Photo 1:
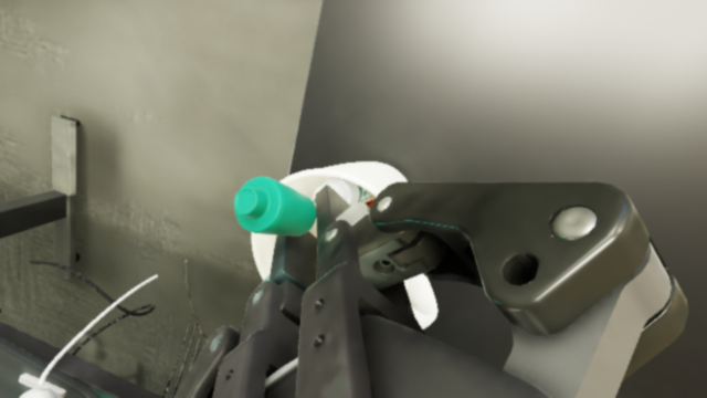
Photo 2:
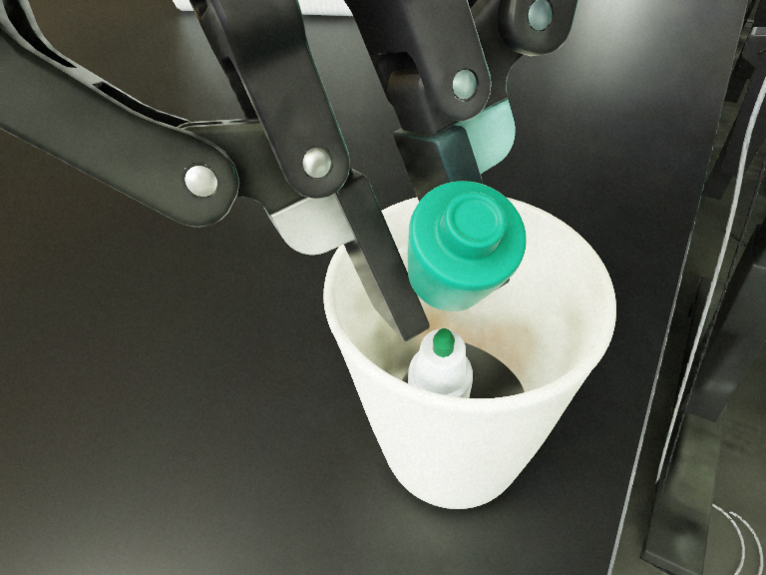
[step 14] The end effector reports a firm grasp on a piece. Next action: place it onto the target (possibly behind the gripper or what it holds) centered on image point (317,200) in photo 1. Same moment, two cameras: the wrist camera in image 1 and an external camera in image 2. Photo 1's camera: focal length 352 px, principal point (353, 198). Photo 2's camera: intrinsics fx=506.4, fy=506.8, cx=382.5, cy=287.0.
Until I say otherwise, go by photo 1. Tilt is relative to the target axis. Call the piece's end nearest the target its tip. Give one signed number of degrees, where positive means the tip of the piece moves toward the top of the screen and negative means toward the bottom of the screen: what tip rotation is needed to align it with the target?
25.0
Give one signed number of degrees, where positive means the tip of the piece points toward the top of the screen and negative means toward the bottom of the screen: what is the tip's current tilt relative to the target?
-25.0
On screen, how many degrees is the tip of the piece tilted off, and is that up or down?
25.0°, down
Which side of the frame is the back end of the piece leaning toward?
Left
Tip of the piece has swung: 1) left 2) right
2
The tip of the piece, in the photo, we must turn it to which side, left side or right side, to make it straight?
left
